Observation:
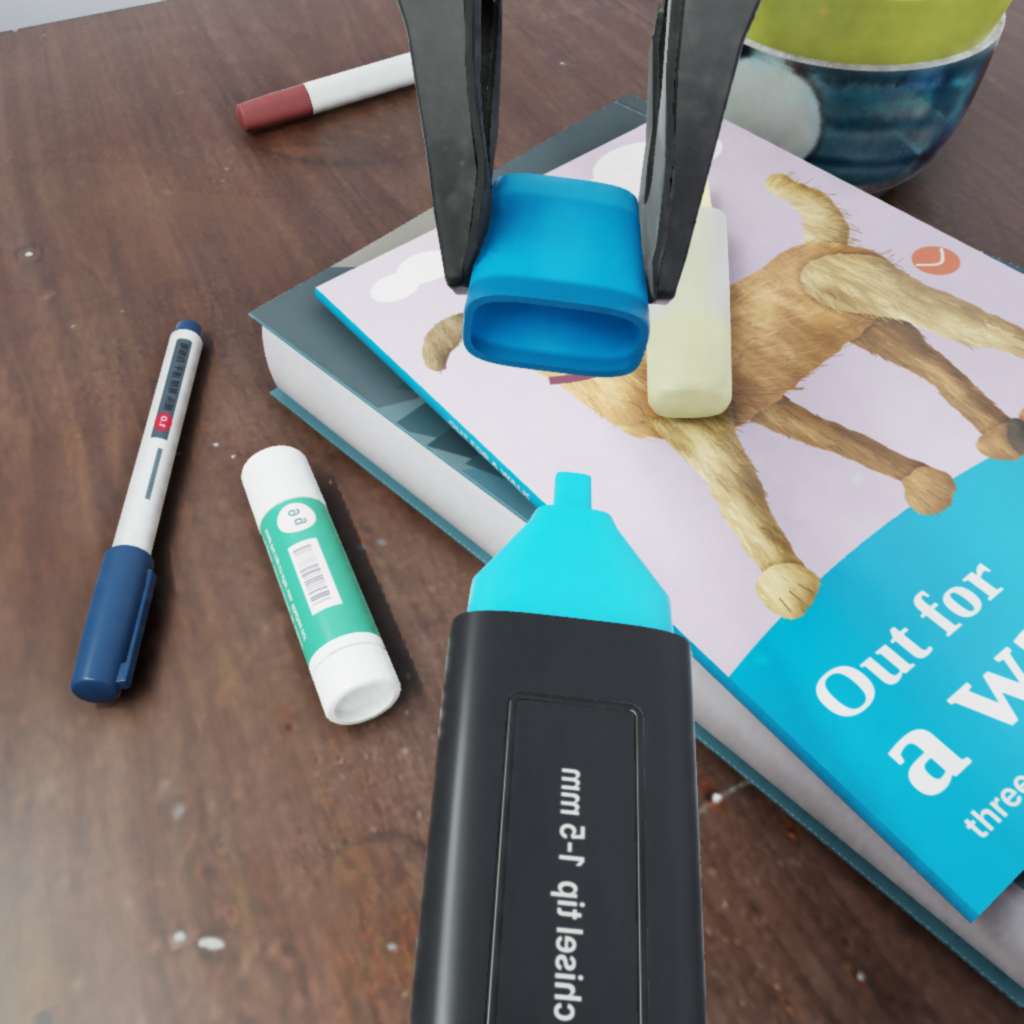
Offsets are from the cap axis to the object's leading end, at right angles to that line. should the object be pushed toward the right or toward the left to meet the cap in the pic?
toward the left

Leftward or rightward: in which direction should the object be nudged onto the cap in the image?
Leftward

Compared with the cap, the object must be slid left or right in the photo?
Left

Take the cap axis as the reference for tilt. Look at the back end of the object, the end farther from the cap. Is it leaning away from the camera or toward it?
Away
